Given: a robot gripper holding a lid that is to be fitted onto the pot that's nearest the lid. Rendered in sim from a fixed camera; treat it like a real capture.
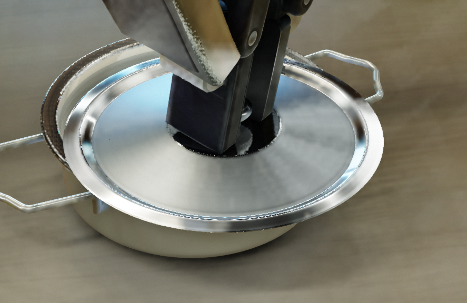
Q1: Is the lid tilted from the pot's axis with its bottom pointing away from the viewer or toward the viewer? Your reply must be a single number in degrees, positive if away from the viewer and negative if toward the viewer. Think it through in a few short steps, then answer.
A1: If it were straight, the lid would be seen about 54° from end-on
It's seen about 55° from end-on
Its rear end leans 55 - 54 = 1° away from the viewer, so its bottom points toward the viewer
=> -1
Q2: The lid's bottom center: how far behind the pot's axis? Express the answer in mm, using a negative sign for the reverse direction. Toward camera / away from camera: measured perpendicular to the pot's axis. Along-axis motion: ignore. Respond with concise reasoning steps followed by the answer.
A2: Bottom at (224, 135), pot at (193, 104)
Gap along the axis ≈ 4.2 mm
Pushed straight on, it lands at (224, 146)
Its miss has a component of 42.0 px toward the viewer
Scale that way ≈ 1.79 px/mm
Offset = 42.0 / 1.79 = 23.5 mm
=> -23.5
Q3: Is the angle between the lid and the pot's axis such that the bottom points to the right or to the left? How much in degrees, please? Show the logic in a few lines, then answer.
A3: Bottom at (224, 135)
10 mm back along its center line: (224, 108)
If it were straight, that would be at (224, 108)
The difference has a component of 0.1 px to the right
At about 3.28 px/mm, that's 0.1 / 3.28 = 0.0 mm
Its rear end leans asin(0.0 / 10) = 0° that way
=> 0°
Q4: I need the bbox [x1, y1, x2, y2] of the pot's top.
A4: [38, 28, 342, 199]
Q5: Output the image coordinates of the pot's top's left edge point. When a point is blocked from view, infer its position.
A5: (39, 105)
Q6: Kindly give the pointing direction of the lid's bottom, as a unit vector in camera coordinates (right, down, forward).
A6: [-0.03, 0.81, 0.58]
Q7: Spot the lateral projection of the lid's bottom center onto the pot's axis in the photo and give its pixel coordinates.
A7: (193, 93)
